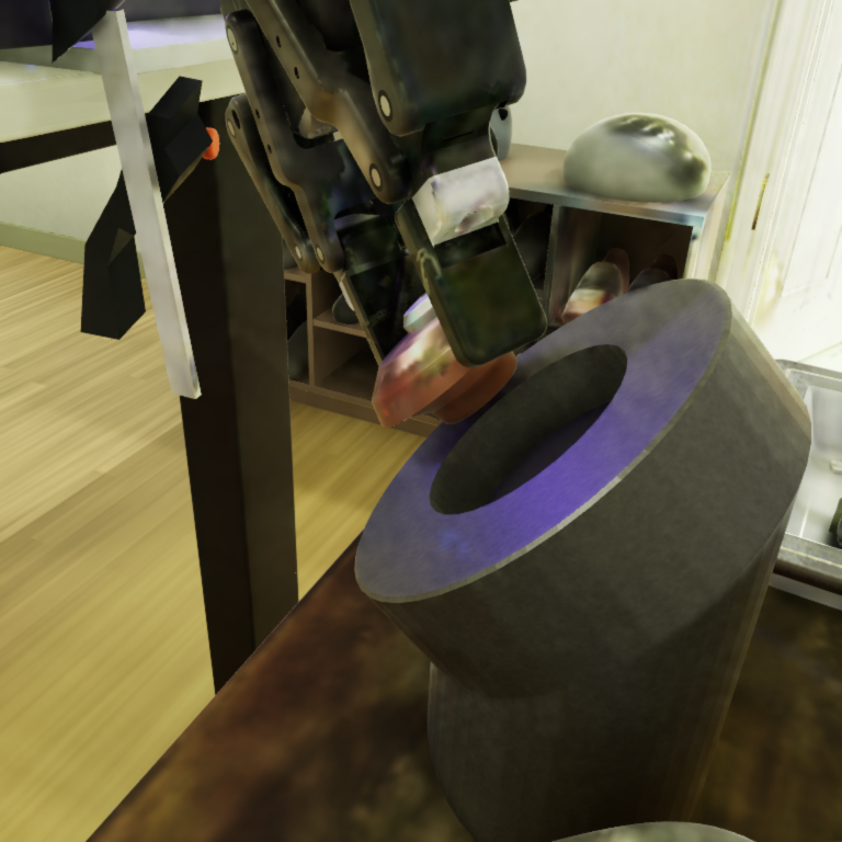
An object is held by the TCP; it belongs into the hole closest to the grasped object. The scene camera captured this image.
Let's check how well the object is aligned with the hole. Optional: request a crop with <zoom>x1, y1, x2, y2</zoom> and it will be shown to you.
<zoom>260, 220, 690, 650</zoom>
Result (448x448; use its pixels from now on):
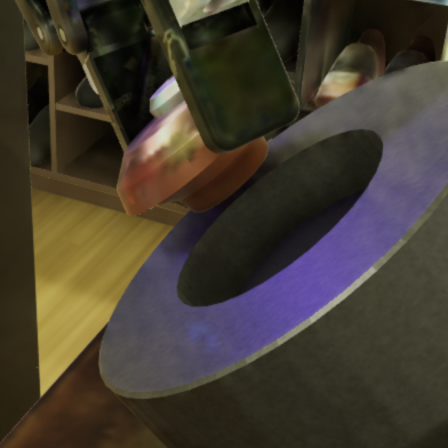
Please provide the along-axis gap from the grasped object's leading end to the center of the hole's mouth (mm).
2.2 mm
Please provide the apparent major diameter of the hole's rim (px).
258 px
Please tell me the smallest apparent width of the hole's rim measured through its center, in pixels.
85 px
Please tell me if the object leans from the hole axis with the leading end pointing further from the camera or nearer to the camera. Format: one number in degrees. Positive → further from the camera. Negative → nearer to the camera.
-3
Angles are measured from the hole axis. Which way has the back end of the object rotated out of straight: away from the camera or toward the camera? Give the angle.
Away from the camera, 3°
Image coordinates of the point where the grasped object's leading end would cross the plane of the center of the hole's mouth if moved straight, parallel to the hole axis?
(238, 187)
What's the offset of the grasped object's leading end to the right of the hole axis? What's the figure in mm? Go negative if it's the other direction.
-2.3
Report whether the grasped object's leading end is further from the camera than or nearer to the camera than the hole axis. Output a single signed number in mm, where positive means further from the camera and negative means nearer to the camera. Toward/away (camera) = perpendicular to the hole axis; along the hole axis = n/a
32.5
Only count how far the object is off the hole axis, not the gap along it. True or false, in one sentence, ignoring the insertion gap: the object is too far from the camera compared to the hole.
True, it is too far from the camera.
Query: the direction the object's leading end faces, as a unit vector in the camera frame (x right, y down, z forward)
[0.66, 0.72, 0.19]
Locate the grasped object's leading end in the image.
(232, 180)
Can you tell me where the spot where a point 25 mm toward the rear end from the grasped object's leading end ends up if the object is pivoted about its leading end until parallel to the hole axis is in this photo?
(165, 102)
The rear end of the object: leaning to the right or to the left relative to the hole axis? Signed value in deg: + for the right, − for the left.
-1
